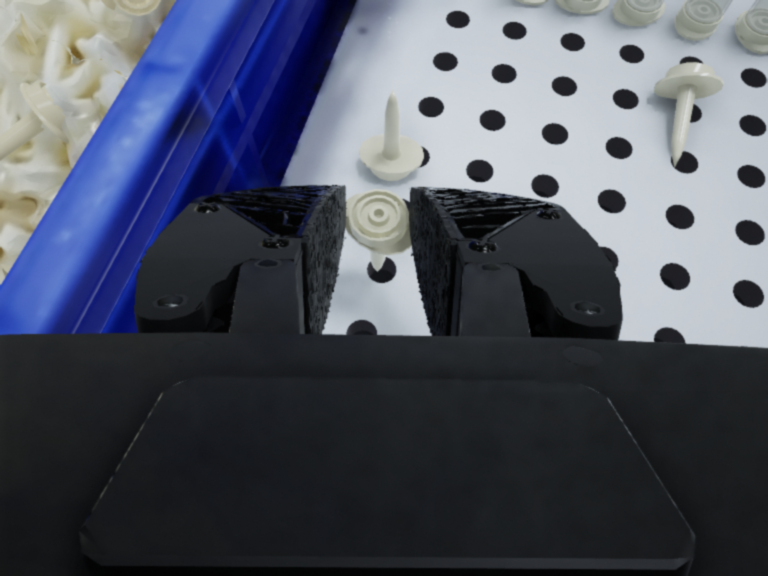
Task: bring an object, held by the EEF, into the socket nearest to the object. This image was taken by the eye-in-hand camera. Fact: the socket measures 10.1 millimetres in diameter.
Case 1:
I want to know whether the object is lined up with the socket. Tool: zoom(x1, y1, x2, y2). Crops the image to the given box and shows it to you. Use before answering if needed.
zoom(330, 210, 430, 310)
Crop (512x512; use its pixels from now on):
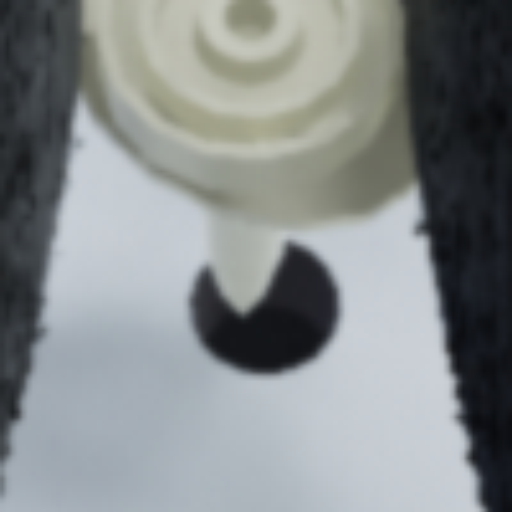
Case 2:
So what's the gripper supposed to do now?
It's lined up and straight, so push it straight in.
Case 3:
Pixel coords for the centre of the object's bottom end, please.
x=242, y=315
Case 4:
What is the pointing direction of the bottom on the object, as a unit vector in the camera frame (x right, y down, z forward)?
[-0.02, 0.40, 0.92]
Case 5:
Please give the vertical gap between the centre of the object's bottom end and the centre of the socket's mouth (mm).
1.7 mm
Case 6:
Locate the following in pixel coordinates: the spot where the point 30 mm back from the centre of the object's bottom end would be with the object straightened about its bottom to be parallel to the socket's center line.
x=236, y=96
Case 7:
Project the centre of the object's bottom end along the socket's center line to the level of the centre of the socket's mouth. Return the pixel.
x=242, y=326
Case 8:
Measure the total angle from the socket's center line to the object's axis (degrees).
1 degree
